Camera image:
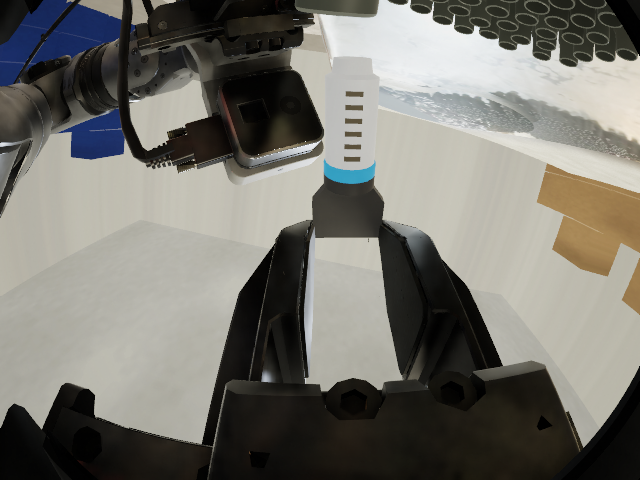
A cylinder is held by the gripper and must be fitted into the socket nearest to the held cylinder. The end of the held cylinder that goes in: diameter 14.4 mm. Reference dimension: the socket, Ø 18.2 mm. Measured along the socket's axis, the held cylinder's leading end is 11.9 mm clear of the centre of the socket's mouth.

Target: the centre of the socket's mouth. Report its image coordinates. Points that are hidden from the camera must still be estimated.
(335, 11)

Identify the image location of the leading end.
(352, 57)

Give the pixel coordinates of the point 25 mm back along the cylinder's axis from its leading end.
(350, 143)

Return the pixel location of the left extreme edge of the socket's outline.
(299, 8)

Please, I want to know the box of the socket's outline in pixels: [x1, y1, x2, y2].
[299, 7, 372, 16]

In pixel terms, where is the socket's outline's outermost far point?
(337, 7)

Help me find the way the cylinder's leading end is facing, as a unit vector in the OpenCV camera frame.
[-0.01, -0.78, -0.63]

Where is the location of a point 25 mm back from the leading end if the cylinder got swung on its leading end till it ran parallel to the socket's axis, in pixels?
(343, 137)

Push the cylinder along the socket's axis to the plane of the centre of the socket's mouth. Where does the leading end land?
(357, 14)

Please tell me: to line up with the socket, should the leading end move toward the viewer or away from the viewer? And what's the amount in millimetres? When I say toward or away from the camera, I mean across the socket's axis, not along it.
Unclear from this view: probably between 3.0 mm toward and 7.0 mm away. I'd look again from closer, or from another side.

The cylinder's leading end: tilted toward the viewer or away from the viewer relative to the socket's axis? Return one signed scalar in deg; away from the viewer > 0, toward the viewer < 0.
10

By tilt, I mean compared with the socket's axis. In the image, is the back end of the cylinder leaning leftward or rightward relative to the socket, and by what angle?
Rightward, 5°

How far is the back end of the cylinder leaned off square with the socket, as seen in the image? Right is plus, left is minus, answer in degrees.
5°
